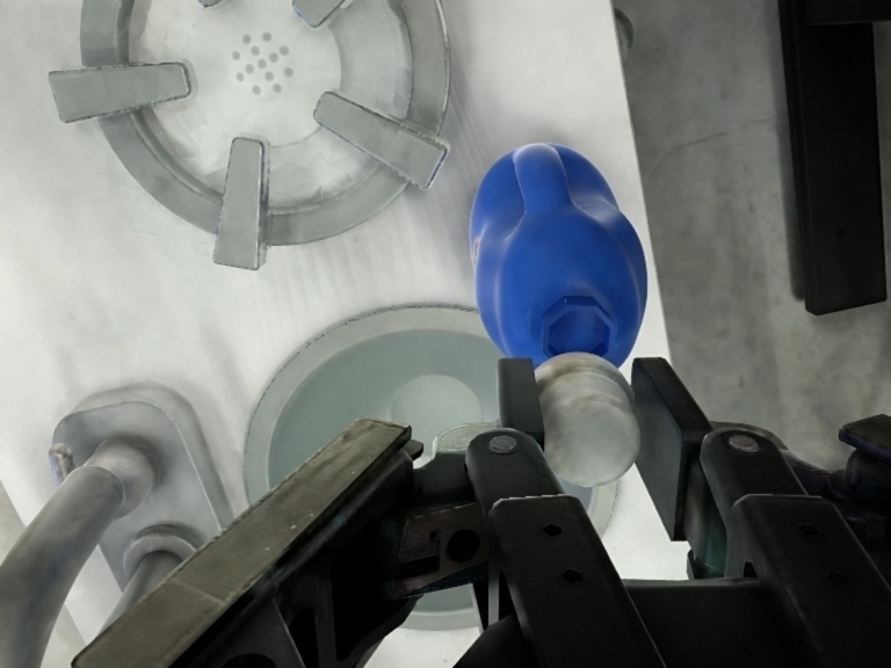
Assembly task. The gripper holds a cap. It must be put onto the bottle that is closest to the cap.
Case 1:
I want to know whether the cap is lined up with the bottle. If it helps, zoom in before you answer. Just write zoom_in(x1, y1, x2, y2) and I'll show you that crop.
zoom_in(400, 240, 680, 520)
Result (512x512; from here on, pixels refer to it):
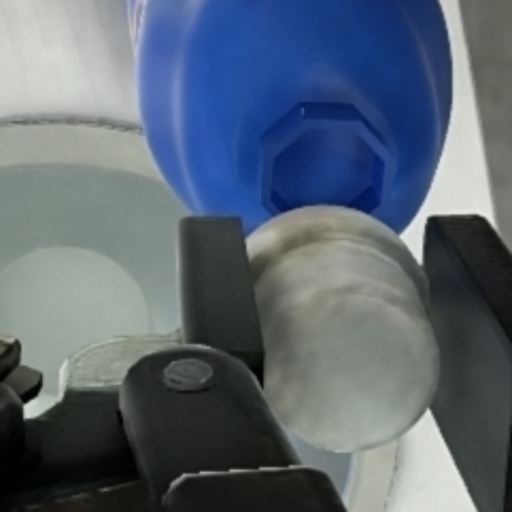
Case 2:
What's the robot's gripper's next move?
Tilt the cap's tail end 3° to the left and 7° further from the camera, pivoting on its leading end. Shift the cap 5.6 mm to the right and 1.8 mm nearer to the camera. Then guide it straight on.
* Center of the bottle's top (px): [327, 182]
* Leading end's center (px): [320, 301]
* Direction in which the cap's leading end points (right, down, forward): [0.02, -0.23, 0.97]
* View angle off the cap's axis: 20°
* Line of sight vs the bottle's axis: 23°
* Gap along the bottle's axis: 31.2 mm
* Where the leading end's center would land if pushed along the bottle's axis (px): [292, 205]
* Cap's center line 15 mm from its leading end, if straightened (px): [336, 359]
